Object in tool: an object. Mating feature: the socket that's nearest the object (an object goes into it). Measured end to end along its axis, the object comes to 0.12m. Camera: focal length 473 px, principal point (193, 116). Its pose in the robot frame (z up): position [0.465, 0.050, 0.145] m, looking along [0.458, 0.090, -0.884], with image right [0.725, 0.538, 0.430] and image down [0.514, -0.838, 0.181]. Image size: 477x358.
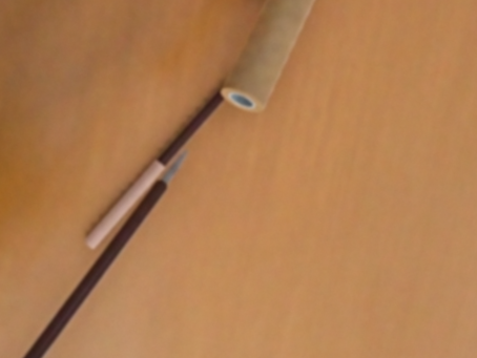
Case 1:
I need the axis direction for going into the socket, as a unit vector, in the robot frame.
[0.00, 0.98, -0.20]

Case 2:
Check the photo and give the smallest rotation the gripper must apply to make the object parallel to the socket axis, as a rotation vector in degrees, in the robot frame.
[-4, 2, 9]

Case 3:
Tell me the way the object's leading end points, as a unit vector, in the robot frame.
[0.16, 0.98, -0.14]

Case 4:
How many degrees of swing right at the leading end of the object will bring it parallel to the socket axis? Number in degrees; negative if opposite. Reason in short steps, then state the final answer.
Leading end at (187, 149)
50 mm back along its center line: (68, 309)
If it were straight, that would be at (98, 327)
The difference has a component of 34.0 px left
At about 4.06 px/mm, that's 34.0 / 4.06 = 8.4 mm
Its tail end leans asin(8.4 / 50) = 10° that way, so its leading end points right
Answer: -10

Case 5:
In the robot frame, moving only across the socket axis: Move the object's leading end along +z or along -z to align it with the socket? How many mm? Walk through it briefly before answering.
Move right ≈ 7.4 mm, along [0.85, 0.11, 0.51]
Move to the far side ≈ -1.2 mm, along [0.52, -0.17, -0.84]
z: 7.4 × 0.51 + -1.2 × -0.84 = 4.8 mm
Answer: 4.8 mm +z
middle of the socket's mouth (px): (241, 100)
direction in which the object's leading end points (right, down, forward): [0.58, -0.76, 0.28]
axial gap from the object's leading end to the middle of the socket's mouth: 19.3 mm
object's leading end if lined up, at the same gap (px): (212, 160)
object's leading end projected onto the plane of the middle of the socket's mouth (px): (217, 90)
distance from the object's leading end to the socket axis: 7.5 mm
